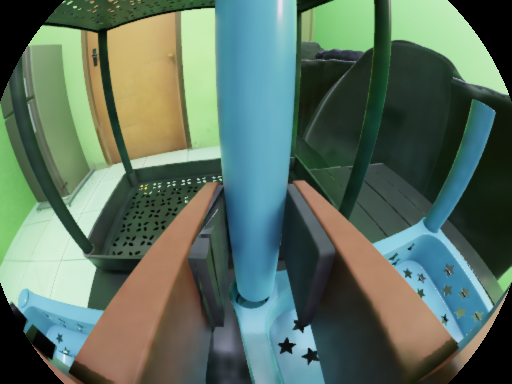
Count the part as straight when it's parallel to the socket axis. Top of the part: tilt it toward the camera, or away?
Toward
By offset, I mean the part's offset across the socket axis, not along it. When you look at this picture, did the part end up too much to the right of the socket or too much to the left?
right
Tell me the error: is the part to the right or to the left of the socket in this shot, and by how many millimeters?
To the right, 2.1 millimeters
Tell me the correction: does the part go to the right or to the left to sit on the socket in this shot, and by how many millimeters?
To the left, 2.1 millimeters
